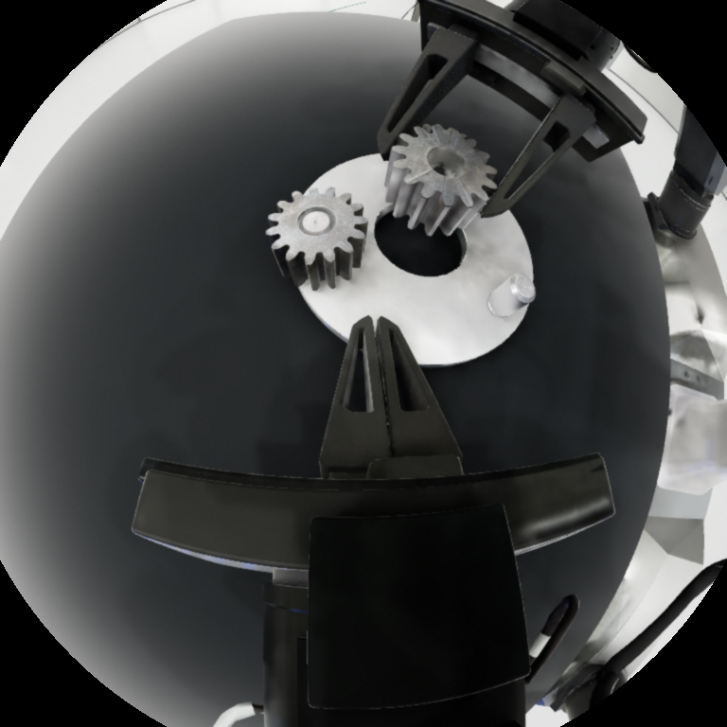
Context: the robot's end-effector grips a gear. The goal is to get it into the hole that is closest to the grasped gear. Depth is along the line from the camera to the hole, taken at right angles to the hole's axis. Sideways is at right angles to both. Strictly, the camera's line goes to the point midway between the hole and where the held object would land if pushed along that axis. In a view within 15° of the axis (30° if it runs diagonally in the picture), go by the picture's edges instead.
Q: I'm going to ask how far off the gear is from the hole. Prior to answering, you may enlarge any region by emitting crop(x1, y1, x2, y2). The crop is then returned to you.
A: crop(340, 110, 550, 320)
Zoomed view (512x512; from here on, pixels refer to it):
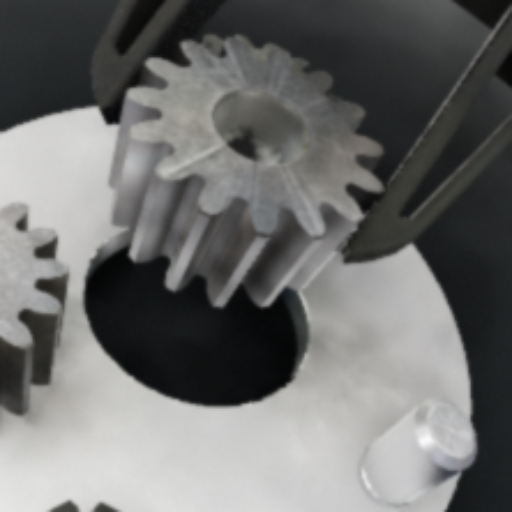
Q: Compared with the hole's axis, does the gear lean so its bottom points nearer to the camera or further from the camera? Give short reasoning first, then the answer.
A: If it were straight, the gear would be seen about 47° from end-on
It's seen about 36° from end-on
Its upper end leans 47 - 36 = 11° nearer to the camera, so its bottom points further from the camera
Final answer: Further
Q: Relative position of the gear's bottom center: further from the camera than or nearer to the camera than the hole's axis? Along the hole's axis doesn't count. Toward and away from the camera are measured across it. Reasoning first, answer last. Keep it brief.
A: Bottom at (220, 209), hole at (200, 303)
Gap along the axis ≈ 26.0 mm
Pushed straight in, it lands at (188, 287)
Its miss has a component of 10.1 px further from the camera
Scale that way ≈ 3.49 px/mm
Offset = 10.1 / 3.49 = 2.9 mm
Final answer: Further
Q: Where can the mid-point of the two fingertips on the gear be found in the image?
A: (225, 182)
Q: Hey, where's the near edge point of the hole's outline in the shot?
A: (162, 394)
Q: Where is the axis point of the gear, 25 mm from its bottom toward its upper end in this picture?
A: (259, 131)
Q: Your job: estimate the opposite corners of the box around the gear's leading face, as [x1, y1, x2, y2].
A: [107, 124, 326, 308]
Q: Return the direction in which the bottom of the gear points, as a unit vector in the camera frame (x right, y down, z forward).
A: [-0.04, -0.02, 1.00]
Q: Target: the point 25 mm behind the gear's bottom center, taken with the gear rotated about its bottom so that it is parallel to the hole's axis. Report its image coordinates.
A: (259, 112)
